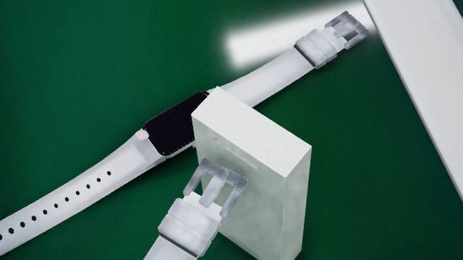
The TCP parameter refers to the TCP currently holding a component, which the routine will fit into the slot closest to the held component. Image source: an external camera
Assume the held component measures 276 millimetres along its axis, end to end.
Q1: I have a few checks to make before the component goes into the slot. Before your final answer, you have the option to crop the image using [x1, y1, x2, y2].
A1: [130, 100, 280, 250]
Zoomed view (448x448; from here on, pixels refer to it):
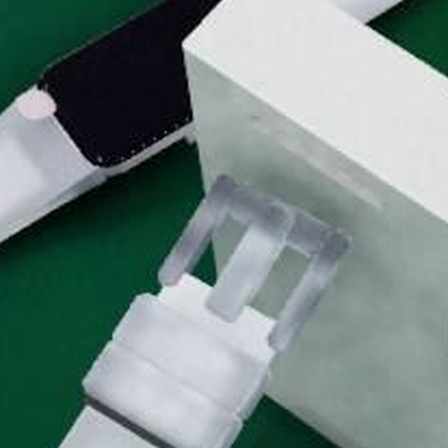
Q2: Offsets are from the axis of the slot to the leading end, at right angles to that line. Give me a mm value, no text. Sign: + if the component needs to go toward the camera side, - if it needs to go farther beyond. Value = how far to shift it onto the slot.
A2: 5.8
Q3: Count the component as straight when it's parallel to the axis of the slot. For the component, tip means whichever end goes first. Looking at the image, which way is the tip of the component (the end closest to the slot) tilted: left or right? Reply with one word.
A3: left
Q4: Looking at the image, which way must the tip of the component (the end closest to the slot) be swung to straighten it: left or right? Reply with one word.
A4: right
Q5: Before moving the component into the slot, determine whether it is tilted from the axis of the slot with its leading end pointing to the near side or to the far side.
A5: Near side
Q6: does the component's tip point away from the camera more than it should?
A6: no
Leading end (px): (290, 202)
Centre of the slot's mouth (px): (313, 158)
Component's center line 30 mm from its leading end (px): (164, 392)
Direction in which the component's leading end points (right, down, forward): [0.54, -0.81, 0.22]
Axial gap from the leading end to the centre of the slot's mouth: 4.6 mm
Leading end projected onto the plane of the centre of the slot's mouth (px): (312, 178)
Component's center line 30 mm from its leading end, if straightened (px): (145, 368)
